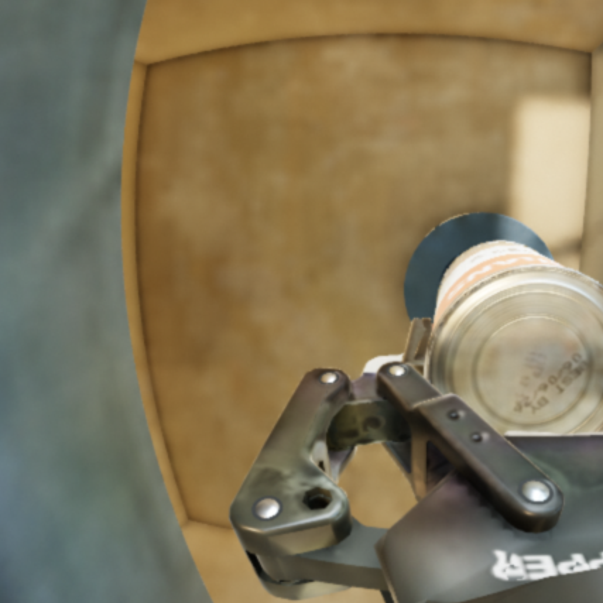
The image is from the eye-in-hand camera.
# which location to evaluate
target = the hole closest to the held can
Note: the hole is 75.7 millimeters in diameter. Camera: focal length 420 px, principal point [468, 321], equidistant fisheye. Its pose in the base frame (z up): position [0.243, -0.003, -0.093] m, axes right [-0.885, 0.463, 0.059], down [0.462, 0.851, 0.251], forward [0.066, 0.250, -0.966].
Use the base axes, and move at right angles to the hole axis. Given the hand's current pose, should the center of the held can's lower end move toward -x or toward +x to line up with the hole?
+x

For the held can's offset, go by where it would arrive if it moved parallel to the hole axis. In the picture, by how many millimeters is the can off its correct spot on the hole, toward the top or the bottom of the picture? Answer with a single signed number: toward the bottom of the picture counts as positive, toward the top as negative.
-12 mm

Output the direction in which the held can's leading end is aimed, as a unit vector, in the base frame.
[-0.03, 0.01, -1.00]

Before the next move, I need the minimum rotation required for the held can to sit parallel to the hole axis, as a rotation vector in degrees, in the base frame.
[0, -1, 0]

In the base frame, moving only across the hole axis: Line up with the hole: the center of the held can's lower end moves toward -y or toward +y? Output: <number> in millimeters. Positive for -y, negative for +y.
-11

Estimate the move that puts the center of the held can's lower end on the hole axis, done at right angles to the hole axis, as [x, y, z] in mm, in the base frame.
[6.0, 10.6, 0.0]

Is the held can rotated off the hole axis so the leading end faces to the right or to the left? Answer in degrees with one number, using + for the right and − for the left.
2

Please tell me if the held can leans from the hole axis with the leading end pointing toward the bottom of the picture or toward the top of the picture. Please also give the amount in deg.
0 deg

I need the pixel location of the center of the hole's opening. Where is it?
[482, 291]

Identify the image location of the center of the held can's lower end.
[500, 304]

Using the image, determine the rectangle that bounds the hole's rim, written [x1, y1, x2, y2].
[438, 246, 527, 334]

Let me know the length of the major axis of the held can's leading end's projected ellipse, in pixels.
126 px

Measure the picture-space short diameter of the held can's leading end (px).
122 px

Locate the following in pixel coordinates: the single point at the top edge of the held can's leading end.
[501, 240]

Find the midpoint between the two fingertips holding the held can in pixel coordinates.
[520, 334]

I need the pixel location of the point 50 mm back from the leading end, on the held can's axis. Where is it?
[511, 326]

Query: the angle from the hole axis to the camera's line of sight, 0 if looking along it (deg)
12 deg

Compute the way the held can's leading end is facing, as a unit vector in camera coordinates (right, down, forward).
[-0.03, -0.26, 0.97]

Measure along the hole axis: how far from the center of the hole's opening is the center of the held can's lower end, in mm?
Unclear from nearly end-on: probably 100 to 136 mm. A side view would settle it.

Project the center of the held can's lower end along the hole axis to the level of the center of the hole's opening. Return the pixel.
[483, 277]

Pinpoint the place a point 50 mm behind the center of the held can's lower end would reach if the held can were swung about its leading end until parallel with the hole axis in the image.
[514, 326]
